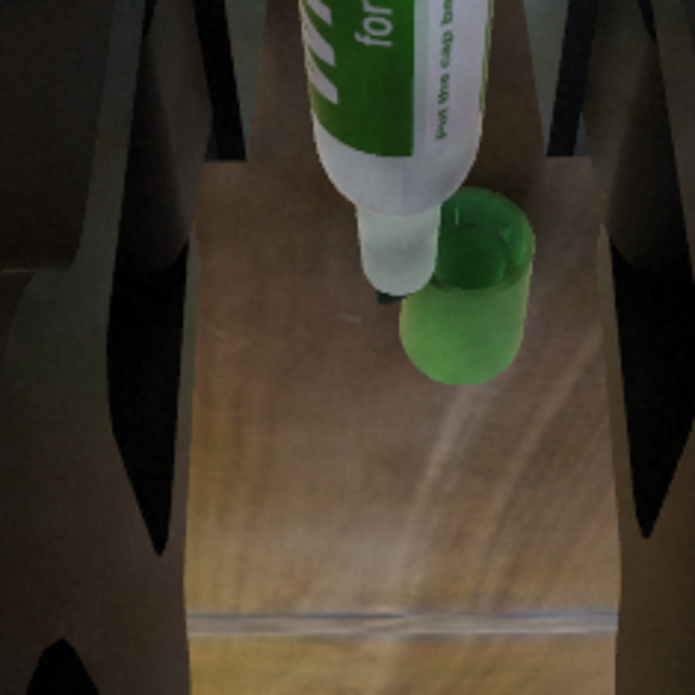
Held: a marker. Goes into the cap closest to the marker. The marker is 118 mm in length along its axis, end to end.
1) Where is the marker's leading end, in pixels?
[391, 299]
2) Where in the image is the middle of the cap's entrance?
[471, 239]
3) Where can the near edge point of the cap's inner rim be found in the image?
[469, 289]
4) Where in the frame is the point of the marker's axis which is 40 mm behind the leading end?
[387, 62]
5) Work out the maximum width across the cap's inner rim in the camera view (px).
110 px
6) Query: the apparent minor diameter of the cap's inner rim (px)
96 px
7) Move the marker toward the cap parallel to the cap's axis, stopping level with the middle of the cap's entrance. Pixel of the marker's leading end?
[391, 307]
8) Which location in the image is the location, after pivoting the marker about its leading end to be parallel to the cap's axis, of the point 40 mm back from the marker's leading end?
[392, 87]
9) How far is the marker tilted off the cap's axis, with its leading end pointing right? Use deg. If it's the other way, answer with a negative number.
1.0
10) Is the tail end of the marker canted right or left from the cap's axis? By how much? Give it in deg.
left, 1.0 deg
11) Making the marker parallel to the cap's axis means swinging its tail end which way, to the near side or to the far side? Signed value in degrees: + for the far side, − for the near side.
-4.2
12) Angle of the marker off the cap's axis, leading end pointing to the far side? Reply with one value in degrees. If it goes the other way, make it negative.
-4.2
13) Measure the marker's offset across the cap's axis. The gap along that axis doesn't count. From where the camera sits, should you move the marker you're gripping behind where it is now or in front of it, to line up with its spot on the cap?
Behind
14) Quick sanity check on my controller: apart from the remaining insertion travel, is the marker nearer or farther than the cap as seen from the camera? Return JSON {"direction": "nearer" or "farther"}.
{"direction": "nearer"}
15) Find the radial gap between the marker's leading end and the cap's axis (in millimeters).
13.2 mm
